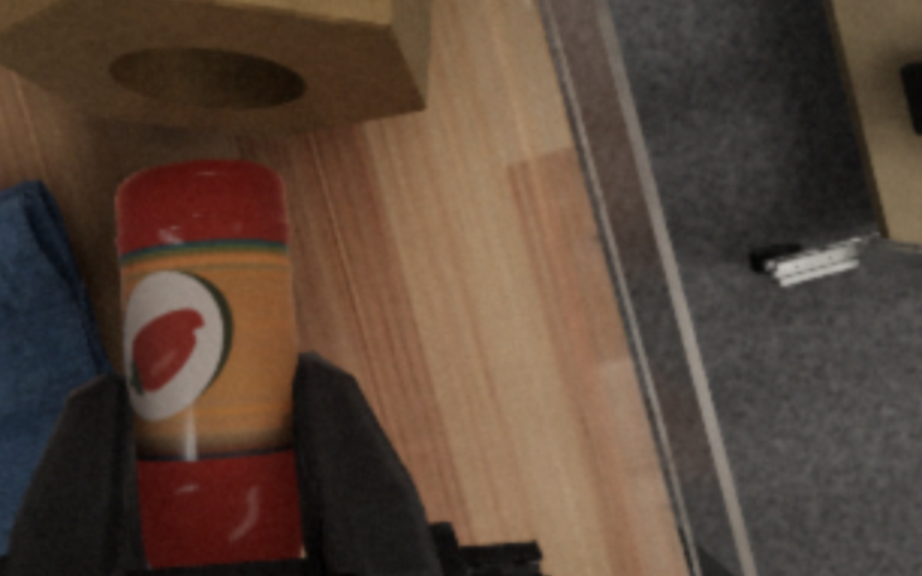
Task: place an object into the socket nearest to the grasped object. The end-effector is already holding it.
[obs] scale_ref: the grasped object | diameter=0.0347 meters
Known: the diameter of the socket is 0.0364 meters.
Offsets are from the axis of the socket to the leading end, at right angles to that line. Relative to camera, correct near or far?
Near
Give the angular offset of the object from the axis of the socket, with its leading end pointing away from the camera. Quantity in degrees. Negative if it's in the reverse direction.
3
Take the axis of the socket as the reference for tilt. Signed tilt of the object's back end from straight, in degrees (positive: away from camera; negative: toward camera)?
-3°
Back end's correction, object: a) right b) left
b
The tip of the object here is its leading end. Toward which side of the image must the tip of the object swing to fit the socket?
Right
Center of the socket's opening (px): (207, 81)
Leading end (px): (199, 175)
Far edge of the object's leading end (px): (198, 192)
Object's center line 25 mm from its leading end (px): (208, 300)
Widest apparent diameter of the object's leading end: 158 px
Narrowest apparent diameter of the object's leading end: 37 px
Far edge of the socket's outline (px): (205, 108)
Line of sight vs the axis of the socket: 73 deg
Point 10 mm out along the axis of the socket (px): (202, 134)
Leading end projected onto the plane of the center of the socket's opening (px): (206, 105)
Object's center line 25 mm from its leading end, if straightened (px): (187, 300)
